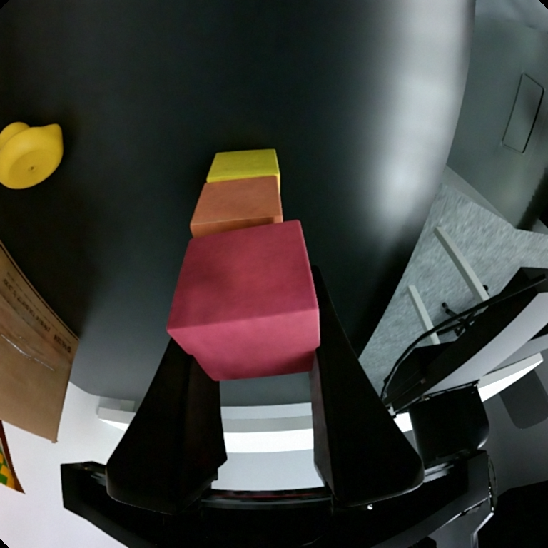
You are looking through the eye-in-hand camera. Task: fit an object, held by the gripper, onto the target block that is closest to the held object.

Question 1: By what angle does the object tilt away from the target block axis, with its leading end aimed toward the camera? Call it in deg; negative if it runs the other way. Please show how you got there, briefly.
If it were straight, the object would be seen about 45° from end-on
It's seen about 45° from end-on
Its tail end leans 45 - 45 = 0°
=> 0

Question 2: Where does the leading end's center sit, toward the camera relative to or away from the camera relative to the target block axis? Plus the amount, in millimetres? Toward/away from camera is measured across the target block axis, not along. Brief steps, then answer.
Leading end at (253, 266), target block at (241, 255)
Gap along the axis ≈ 11.1 mm
Pushed straight on, it lands at (253, 245)
Its miss has a component of 10.4 px toward the camera
Scale that way ≈ 1.89 px/mm
Offset = 10.4 / 1.89 = 5.5 mm
=> Toward, 5.5 mm

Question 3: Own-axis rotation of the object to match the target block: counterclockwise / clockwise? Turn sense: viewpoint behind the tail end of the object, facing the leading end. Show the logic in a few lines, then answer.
Across its leading end, its midline runs from (206, 273) to (304, 258)
Matched to the target block, that would run from (204, 270) to (304, 262)
So it's rolled about 6° counterclockwise
=> Clockwise

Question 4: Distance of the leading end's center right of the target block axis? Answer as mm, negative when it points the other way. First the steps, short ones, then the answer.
Leading end at (253, 266), target block at (241, 255)
Gap along the axis ≈ 11.1 mm
Pushed straight on, it lands at (253, 245)
Its miss has a component of 12.2 px right
Scale that way ≈ 2.53 px/mm
Offset = 12.2 / 2.53 = 4.8 mm
=> 4.8

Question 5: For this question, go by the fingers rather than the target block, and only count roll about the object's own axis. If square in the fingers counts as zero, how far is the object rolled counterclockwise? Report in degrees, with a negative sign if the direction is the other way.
6

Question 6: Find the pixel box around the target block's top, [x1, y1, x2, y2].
[187, 215, 286, 287]

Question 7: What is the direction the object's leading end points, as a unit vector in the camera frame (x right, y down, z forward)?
[-0.05, -0.72, 0.69]

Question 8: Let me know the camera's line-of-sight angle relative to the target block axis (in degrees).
43 deg
